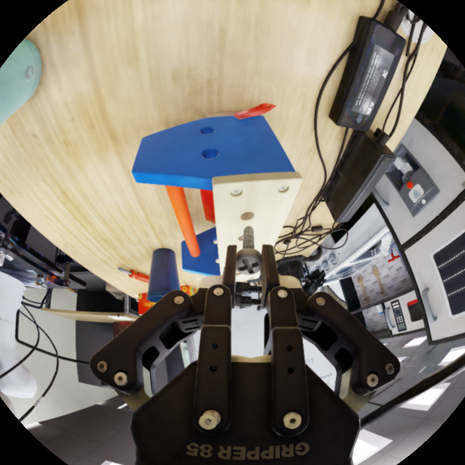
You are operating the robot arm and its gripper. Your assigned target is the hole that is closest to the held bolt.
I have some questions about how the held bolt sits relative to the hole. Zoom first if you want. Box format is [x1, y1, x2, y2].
[210, 180, 310, 280]
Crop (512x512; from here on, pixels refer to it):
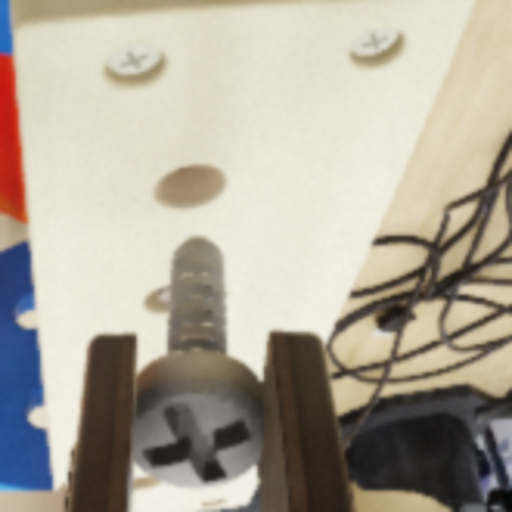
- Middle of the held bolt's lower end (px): x=197, y=248
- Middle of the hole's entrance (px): x=190, y=188
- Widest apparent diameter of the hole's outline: 70 px
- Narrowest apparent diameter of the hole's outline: 39 px
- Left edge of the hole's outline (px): x=156, y=196
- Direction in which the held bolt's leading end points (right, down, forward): [0.07, -0.53, 0.84]
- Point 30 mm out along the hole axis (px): x=226, y=342
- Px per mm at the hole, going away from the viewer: 3.2
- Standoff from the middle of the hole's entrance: 9.0 mm
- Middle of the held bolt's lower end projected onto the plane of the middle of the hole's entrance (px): x=188, y=205

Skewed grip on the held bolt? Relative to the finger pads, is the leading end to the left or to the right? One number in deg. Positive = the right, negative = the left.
1

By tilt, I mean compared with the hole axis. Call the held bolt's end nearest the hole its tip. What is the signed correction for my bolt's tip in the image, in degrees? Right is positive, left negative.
-7°

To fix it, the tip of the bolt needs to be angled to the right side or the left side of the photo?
It needs to be angled to the left side.

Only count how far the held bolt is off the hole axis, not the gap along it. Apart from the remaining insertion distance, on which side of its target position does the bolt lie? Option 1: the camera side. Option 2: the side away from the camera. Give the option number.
2

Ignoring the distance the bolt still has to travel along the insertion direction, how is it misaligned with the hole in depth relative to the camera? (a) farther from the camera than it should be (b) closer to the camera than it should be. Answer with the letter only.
a

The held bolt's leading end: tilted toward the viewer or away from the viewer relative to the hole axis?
Away

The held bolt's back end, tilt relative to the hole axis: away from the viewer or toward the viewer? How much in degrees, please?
30° toward
